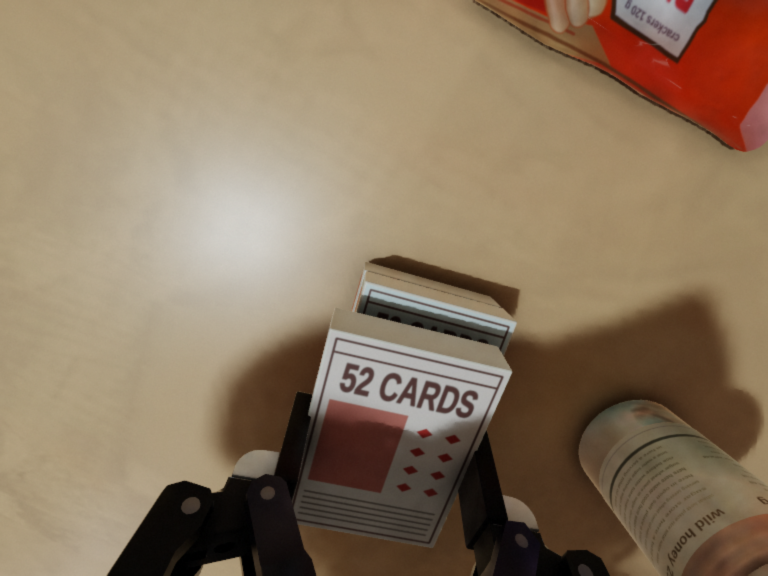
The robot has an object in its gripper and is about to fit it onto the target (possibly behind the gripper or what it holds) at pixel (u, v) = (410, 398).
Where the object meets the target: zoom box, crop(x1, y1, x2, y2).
crop(180, 116, 640, 576)
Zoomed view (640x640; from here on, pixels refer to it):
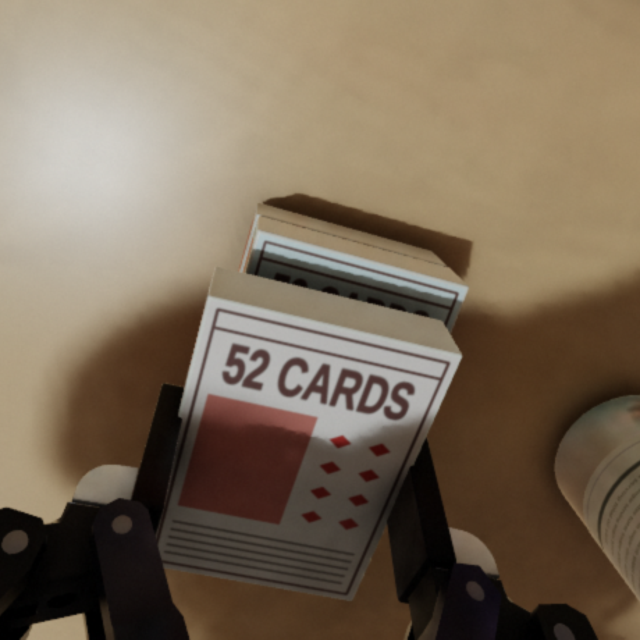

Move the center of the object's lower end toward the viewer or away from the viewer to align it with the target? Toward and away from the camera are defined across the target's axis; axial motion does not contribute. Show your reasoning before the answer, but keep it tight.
Leading end at [287, 423], target at [320, 392]
Gap along the axis ≈ 6.5 mm
Pushed straight on, it lands at [286, 411]
Its miss has a component of 14.7 px away from the viewer
Scale that way ≈ 2.85 px/mm
Offset = 14.7 / 2.85 = 5.2 mm
Final answer: toward

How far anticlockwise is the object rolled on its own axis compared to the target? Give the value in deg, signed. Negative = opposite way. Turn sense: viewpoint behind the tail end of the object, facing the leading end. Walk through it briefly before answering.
Across its leading end, its midline runs from [180, 401] to [389, 445]
Matched to the target, that would run from [181, 399] to [389, 446]
So it's rolled about 1° anticlockwise
Final answer: 1

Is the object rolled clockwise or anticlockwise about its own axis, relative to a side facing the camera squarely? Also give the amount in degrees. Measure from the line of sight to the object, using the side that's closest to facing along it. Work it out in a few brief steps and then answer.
Across its leading end, its midline runs from [180, 401] to [389, 445]
Square to the camera, that would run from [179, 428] to [396, 418]
So it's rolled about 17° clockwise
Final answer: clockwise, 17 degrees

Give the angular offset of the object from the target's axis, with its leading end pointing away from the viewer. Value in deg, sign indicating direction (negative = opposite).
-5

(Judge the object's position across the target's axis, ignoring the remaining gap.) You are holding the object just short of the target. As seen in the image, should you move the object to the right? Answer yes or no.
Yes

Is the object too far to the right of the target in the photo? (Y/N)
N

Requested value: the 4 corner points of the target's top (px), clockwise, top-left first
[256, 227], [472, 286], [374, 531], [182, 489]

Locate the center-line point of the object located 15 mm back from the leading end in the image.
[289, 460]

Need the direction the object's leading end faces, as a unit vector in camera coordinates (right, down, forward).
[-0.02, -0.35, 0.94]

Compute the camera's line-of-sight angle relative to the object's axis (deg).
39 degrees

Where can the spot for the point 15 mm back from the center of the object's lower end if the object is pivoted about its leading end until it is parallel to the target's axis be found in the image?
[289, 455]

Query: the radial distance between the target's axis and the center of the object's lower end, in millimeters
12.2 mm
